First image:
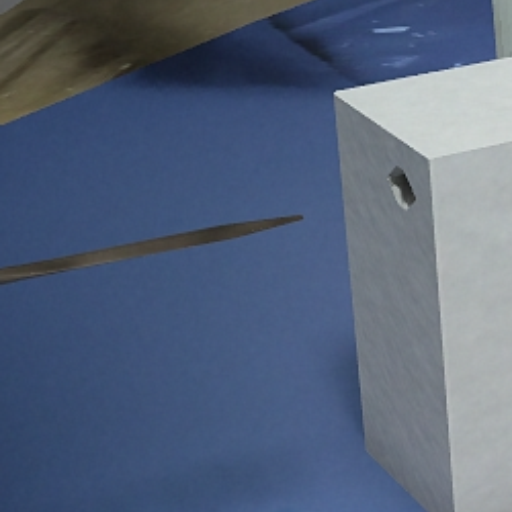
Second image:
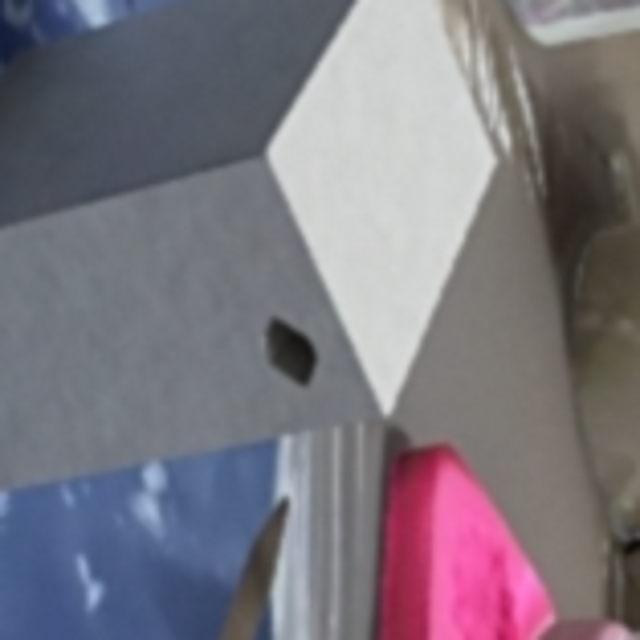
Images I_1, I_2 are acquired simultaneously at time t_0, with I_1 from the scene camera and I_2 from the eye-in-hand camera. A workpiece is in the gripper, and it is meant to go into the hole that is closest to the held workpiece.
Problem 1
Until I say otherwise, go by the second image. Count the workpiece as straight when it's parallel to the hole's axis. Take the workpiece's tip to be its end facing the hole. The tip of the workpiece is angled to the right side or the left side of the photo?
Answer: It is angled to the left side.
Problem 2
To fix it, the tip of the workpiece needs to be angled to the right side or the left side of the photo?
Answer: It needs to be angled to the right side.
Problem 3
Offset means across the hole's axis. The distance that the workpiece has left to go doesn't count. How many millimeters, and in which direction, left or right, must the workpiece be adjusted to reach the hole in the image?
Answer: 6.3 mm, left
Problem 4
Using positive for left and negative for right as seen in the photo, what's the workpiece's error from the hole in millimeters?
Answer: -6.3 mm
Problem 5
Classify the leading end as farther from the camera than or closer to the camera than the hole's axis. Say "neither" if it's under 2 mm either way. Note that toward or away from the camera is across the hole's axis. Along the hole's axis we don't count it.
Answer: farther
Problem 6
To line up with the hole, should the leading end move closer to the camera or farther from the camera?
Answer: closer
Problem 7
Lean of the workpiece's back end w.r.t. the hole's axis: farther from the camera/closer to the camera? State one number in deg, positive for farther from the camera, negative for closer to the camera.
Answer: 0
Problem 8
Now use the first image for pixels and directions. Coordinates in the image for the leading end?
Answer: (301, 217)
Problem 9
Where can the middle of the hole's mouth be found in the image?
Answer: (401, 188)
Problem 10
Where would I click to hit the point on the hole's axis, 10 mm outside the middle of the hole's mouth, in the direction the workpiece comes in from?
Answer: (332, 203)
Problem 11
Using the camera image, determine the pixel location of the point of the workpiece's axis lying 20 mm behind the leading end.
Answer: (153, 246)
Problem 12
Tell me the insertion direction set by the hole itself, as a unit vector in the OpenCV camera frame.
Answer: [0.86, -0.23, 0.45]
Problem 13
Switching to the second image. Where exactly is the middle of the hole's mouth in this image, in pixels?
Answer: (289, 352)
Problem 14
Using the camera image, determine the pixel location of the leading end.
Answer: (287, 498)
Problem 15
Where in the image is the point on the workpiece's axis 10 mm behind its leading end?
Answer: (263, 563)
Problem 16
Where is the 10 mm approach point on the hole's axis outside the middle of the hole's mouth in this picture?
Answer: (262, 406)
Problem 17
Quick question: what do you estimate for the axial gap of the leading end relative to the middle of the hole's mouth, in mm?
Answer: 17.0
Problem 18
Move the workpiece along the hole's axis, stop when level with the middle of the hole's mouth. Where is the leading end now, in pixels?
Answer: (331, 403)
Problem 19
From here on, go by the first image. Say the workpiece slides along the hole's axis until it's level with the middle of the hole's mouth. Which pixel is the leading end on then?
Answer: (422, 190)
